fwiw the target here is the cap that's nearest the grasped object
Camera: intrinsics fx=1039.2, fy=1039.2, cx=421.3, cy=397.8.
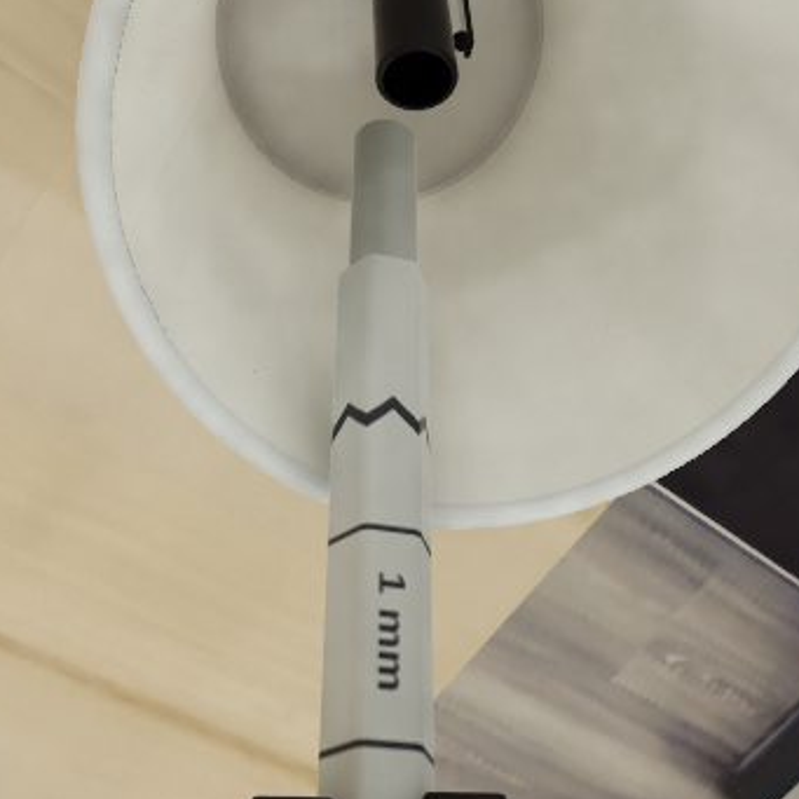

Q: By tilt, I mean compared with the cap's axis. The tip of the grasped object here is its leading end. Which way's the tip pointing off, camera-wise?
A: Away from the camera.

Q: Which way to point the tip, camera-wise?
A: Toward the camera.

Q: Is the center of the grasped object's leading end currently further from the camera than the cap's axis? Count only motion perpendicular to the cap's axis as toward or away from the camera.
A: yes

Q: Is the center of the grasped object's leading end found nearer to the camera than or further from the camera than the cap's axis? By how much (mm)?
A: 1 mm further

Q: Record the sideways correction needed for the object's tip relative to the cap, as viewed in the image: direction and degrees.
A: Left, 3°

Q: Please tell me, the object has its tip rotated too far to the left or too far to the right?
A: Too far to the right.
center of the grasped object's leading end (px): (384, 144)
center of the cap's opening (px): (417, 80)
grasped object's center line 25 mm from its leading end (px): (383, 273)
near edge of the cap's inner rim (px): (415, 51)
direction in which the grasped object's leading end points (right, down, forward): [-0.01, -0.81, 0.59]
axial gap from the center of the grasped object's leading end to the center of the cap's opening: 11 mm
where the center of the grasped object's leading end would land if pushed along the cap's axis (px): (381, 89)
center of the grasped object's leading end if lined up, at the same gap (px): (422, 135)
